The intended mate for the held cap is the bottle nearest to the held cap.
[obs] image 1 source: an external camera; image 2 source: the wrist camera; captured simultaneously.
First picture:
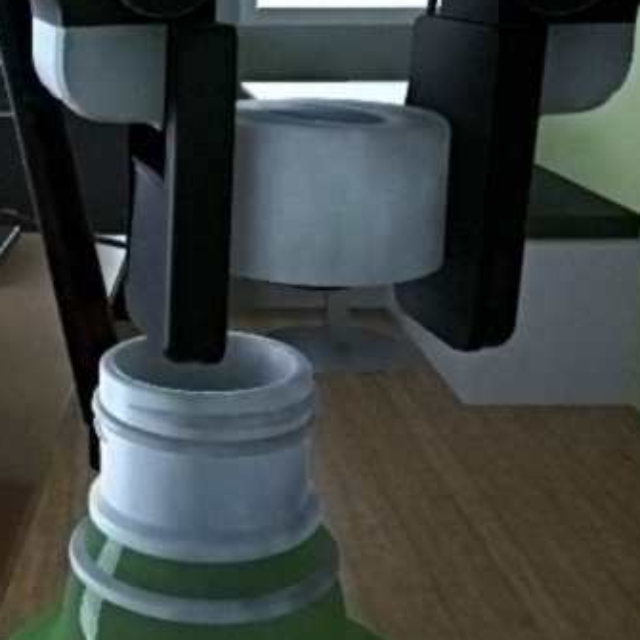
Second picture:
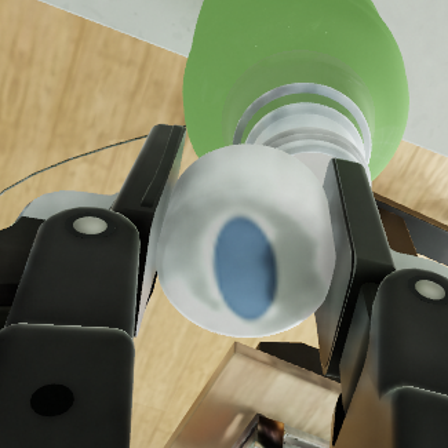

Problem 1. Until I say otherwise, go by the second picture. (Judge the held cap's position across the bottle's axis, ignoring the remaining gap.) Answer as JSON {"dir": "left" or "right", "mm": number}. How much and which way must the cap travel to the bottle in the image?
{"dir": "right", "mm": 12.0}
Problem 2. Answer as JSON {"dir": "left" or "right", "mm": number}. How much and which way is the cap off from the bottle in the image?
{"dir": "left", "mm": 12.0}
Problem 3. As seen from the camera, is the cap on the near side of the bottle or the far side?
near
